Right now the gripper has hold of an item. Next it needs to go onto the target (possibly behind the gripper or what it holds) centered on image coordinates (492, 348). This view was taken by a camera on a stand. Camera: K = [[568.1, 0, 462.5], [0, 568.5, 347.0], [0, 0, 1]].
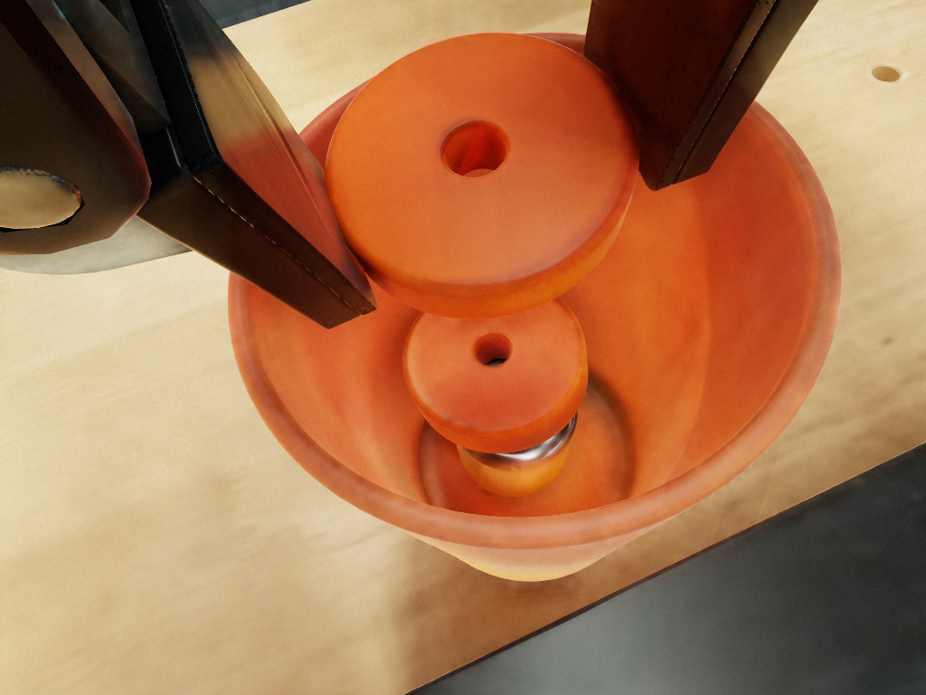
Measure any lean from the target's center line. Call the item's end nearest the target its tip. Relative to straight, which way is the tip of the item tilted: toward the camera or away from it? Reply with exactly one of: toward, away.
away
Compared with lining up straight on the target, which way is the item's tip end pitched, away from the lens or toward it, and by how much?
Away from the lens, 8°
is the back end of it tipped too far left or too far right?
left
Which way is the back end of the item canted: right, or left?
It's canted left.
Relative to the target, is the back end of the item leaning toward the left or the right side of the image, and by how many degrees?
Toward the left side, 5 degrees
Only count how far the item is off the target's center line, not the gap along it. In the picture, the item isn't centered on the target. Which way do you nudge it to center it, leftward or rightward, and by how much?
Leftward, 1 mm
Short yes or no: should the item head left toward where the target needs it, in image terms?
Yes
